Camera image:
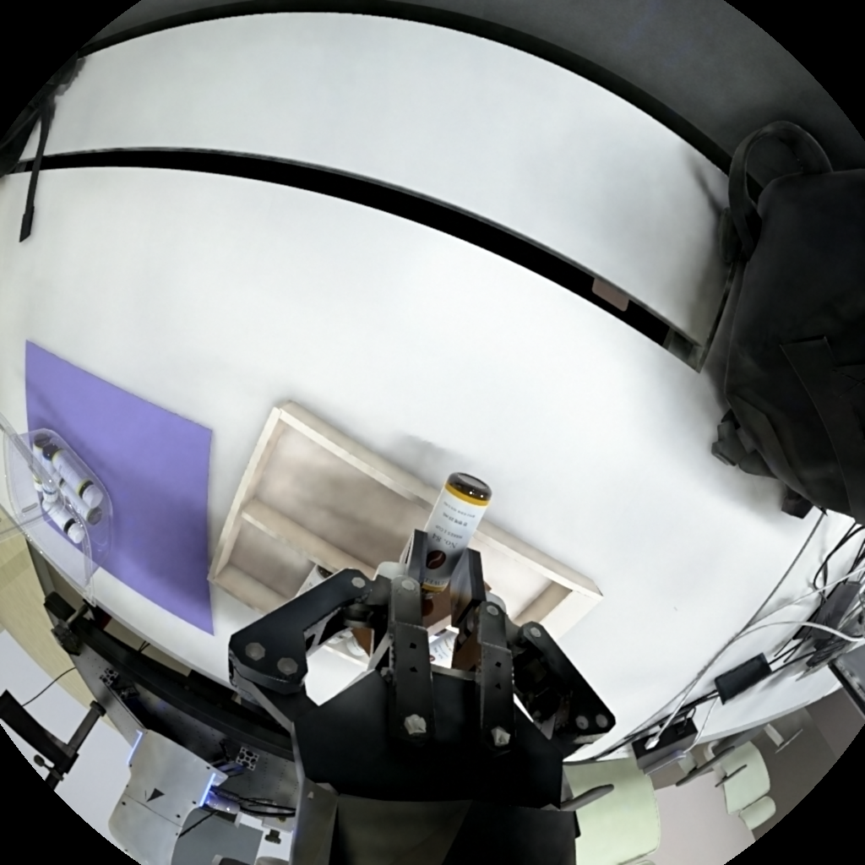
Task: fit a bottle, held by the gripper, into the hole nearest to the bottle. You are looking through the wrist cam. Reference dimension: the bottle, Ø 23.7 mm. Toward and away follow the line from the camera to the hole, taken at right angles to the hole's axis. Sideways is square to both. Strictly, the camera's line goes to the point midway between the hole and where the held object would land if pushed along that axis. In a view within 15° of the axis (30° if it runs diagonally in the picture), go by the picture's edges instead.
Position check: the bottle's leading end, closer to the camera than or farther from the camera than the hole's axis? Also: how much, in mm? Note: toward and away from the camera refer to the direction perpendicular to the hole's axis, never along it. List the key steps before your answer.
Leading end at (419, 589), hole at (415, 598)
Gap along the axis ≈ 8.4 mm
Pushed straight in, it lands at (411, 598)
Its miss has a component of 2.2 px closer to the camera
Scale that way ≈ 1.06 px/mm
Offset = 2.2 / 1.06 = 2.1 mm
Final answer: closer, 2.1 mm
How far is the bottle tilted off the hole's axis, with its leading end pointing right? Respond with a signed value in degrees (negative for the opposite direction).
+14
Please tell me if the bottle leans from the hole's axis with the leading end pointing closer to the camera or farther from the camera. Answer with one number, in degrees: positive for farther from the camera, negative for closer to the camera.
-1
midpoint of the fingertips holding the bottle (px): (440, 554)
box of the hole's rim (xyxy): [397, 582, 433, 616]
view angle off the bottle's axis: 57°
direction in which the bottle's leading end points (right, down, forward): [-0.38, 0.91, 0.17]
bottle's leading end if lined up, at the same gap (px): (423, 590)
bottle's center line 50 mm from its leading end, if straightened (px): (475, 528)
